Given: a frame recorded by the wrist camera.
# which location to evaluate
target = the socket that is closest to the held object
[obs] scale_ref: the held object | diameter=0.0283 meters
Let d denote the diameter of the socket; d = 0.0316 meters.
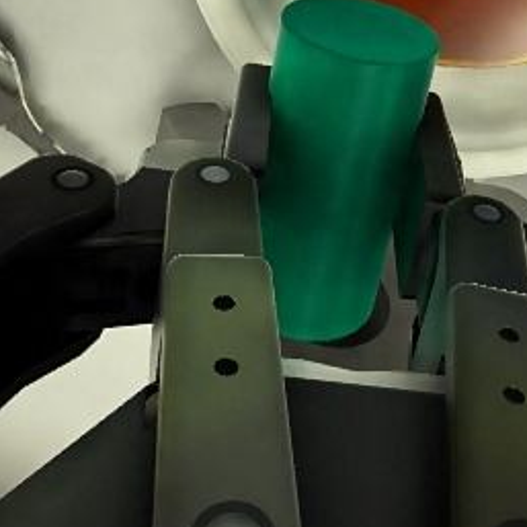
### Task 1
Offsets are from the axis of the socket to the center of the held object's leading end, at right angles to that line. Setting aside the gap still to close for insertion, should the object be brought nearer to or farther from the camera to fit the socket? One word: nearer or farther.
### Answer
farther
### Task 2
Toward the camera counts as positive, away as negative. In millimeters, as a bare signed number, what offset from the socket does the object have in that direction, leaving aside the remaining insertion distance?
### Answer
19.1
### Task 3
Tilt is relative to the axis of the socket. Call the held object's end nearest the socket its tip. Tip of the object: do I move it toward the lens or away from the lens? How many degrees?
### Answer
Away from the lens, 3°
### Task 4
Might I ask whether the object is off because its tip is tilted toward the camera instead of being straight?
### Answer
Yes
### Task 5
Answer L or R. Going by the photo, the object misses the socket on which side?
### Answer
L
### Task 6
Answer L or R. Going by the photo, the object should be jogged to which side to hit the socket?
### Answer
R
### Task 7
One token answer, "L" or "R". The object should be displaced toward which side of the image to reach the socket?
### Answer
R
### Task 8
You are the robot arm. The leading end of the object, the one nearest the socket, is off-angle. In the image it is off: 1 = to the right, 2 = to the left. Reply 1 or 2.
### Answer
1
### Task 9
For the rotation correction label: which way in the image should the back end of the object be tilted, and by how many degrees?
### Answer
Right, 6°
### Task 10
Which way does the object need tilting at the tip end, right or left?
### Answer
Left
